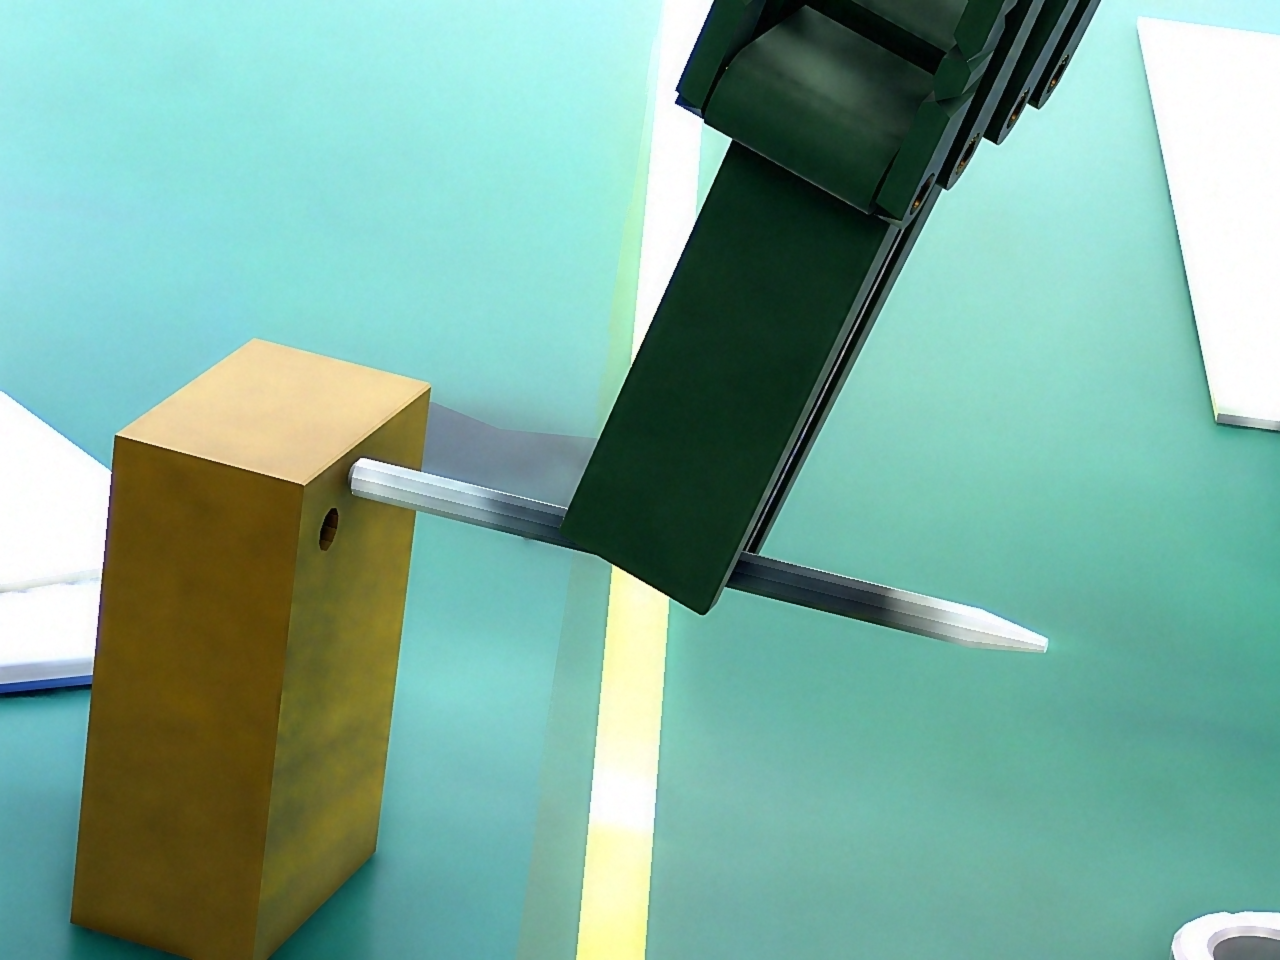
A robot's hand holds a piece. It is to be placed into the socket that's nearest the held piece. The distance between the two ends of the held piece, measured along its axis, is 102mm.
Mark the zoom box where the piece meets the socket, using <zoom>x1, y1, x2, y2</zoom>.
<zoom>250, 340, 510, 600</zoom>
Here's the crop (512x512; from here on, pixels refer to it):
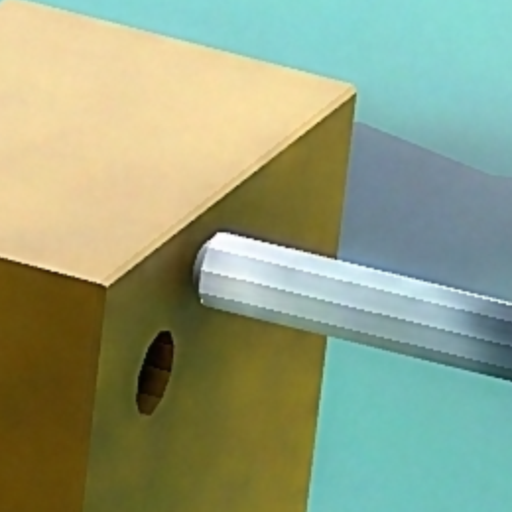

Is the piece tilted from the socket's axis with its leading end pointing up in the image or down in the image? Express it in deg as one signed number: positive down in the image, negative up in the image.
+1
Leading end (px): (202,266)
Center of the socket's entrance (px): (155,373)
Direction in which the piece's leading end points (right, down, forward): [-0.93, -0.23, 0.29]
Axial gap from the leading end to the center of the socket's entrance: 0.8 mm
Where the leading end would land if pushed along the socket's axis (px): (191,263)
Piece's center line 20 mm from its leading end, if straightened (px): (459,334)
